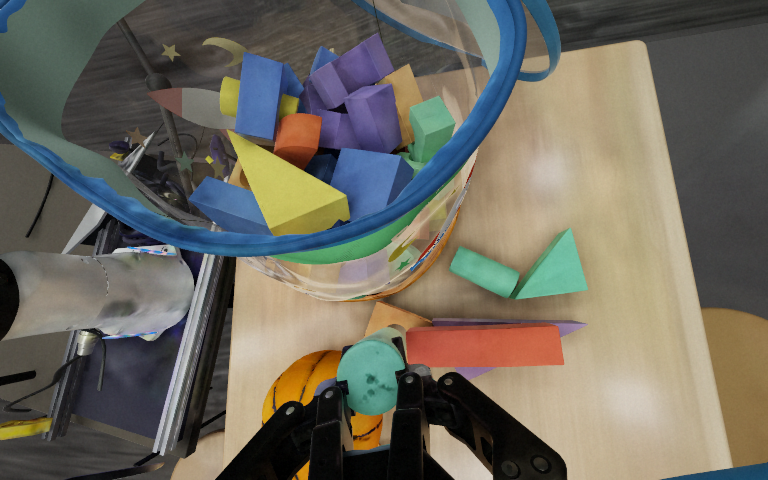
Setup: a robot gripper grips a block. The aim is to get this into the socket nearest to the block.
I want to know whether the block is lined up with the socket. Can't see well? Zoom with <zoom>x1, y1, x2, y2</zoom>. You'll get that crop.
<zoom>310, 280, 430, 400</zoom>
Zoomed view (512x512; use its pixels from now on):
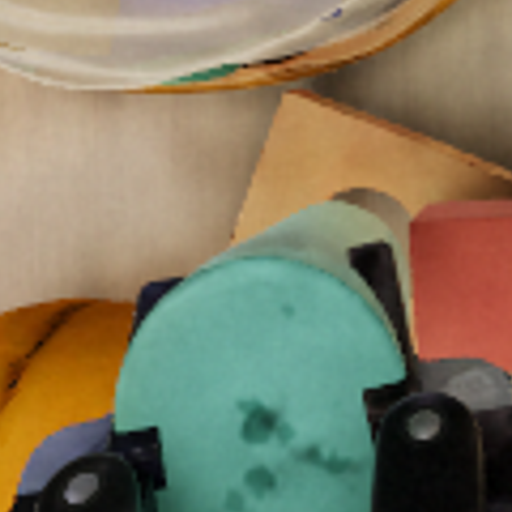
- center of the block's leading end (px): x=334, y=280
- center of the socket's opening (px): x=361, y=256
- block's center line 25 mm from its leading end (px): x=326, y=291
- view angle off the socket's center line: 13 deg
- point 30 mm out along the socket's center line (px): x=342, y=274
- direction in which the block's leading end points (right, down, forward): [0.08, 0.25, 0.96]
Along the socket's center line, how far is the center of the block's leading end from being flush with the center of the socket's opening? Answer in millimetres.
Can't tell exactly from nearly end-on: probably 38 to 78 mm. A side view would settle it.
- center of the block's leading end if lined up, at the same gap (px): x=319, y=298
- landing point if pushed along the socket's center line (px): x=373, y=241
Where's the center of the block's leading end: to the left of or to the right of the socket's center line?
right
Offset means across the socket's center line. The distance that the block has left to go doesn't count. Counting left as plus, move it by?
3.7 mm
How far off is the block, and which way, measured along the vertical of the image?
4.3 mm toward the top
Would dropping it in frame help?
Yes
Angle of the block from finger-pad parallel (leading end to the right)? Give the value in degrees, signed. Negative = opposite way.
0
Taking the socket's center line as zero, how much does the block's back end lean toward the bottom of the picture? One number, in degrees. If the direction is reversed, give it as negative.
-5
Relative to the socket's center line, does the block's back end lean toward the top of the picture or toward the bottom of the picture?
up
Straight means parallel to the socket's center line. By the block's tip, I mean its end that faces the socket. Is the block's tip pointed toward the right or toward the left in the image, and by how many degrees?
Toward the left, 7°
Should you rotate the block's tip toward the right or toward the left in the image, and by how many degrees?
Toward the right, 7°
